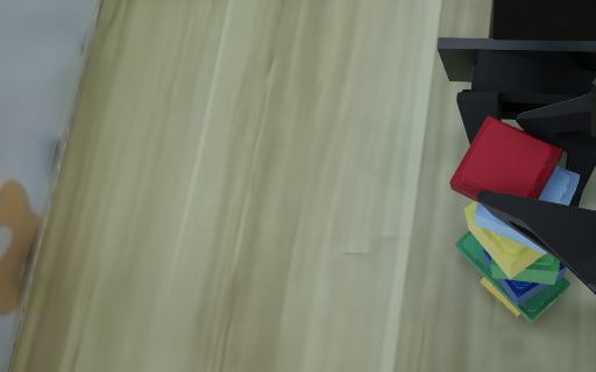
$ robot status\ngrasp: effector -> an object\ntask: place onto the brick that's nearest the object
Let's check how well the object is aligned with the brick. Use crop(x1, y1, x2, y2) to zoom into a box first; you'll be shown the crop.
crop(346, 60, 596, 310)
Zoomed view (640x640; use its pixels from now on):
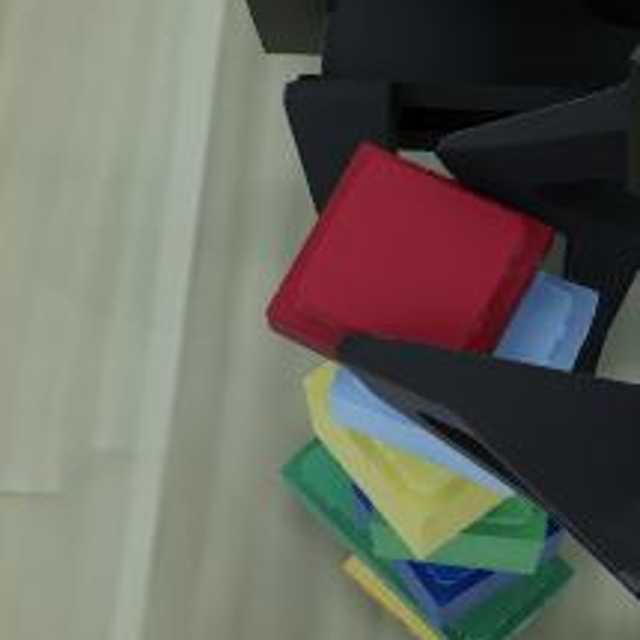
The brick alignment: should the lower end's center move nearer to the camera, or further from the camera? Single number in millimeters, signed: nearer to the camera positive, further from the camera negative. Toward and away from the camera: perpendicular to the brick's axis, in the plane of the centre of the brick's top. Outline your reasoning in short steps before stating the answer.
Lower end at (409, 288), brick at (462, 334)
Gap along the axis ≈ 4.2 mm
Pushed straight on, it lands at (409, 296)
Its miss has a component of 38.2 px further from the camera
Scale that way ≈ 6.08 px/mm
Offset = 38.2 / 6.08 = 6.3 mm
=> +6.3
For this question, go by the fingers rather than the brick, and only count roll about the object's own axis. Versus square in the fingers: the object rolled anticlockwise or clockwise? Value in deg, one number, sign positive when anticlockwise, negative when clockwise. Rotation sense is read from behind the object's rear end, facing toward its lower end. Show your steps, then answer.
Across its lower end, its midline runs from (316, 246) to (505, 333)
Square in the fingers, that would run from (317, 244) to (504, 334)
So it's rolled about 1° anticlockwise
=> +1
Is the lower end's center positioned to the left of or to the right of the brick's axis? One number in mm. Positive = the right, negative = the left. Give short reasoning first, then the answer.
Lower end at (409, 288), brick at (462, 334)
Gap along the axis ≈ 4.2 mm
Pushed straight on, it lands at (409, 296)
Its miss has a component of 52.8 px to the left
Scale that way ≈ 6.65 px/mm
Offset = 52.8 / 6.65 = 7.9 mm
=> -7.9
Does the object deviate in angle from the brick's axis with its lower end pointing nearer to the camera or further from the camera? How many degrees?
1° nearer
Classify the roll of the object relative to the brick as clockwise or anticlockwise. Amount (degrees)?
4° clockwise
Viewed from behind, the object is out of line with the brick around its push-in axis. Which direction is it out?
Clockwise
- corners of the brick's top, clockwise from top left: (414, 229), (581, 290), (511, 445), (345, 378)
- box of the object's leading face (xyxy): [268, 162, 553, 422]
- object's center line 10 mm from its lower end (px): (408, 268)
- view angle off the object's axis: 18°
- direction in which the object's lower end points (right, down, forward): [0.27, 0.30, 0.92]
